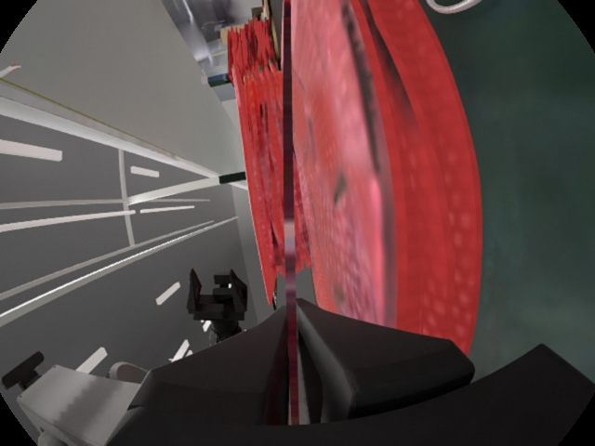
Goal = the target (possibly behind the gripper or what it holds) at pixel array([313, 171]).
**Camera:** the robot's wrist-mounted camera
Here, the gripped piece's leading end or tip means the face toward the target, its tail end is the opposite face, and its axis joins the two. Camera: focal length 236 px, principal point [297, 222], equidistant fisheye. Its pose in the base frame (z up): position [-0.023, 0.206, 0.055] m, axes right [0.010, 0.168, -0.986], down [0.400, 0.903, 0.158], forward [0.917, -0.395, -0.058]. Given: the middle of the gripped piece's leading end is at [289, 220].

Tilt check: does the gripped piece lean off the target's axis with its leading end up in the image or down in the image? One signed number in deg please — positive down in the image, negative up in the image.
7.9

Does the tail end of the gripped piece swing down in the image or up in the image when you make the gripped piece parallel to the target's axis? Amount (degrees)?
Down, 7.9°

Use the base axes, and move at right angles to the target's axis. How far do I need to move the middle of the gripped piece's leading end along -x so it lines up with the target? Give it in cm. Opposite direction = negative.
2.09

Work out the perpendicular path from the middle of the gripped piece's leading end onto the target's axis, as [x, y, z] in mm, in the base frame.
[-20.9, -22.1, 0.0]

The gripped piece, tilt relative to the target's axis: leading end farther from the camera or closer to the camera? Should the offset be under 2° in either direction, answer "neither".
neither

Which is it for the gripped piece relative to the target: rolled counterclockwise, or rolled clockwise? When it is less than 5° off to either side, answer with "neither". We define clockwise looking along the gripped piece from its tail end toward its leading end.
Counterclockwise

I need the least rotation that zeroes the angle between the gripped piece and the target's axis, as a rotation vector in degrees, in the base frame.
[-7, 3, 0]

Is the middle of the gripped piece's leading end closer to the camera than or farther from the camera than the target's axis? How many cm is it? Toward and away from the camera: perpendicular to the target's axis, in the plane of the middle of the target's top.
Unclear from this view: somewhere between 0.30 cm closer and 1.20 cm farther. A closer look or another angle would help.

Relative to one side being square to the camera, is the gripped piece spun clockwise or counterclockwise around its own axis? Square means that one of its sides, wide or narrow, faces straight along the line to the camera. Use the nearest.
Counterclockwise

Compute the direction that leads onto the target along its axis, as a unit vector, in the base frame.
[0.00, 0.00, -1.00]
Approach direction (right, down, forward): [0.99, -0.16, 0.06]
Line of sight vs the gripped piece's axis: 88.9°
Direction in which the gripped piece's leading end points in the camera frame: [1.00, -0.02, 0.05]
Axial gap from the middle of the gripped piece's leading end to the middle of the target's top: 1.96 cm
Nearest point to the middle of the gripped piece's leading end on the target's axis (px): [283, 176]
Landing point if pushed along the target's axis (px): [318, 215]
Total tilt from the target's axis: 8.0°
